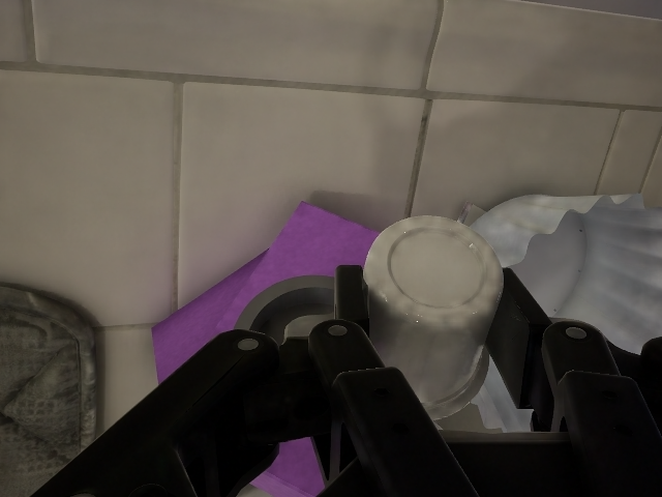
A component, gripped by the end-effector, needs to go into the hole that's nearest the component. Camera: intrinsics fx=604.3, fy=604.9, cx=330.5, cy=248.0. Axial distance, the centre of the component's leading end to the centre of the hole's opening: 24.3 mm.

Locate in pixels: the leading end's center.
[410, 345]
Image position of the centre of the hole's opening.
[316, 347]
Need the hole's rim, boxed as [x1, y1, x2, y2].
[245, 287, 386, 415]
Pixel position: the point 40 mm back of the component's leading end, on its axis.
[433, 276]
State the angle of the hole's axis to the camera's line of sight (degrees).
27°
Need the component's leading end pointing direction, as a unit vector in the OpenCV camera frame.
[-0.05, 0.59, 0.81]
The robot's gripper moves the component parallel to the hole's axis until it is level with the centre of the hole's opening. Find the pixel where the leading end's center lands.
[398, 377]
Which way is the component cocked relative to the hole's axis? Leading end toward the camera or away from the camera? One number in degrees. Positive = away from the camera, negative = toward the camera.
0
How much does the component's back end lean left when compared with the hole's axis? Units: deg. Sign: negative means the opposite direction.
1
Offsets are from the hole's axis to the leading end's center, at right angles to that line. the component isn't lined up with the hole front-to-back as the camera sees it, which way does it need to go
back, away from the camera
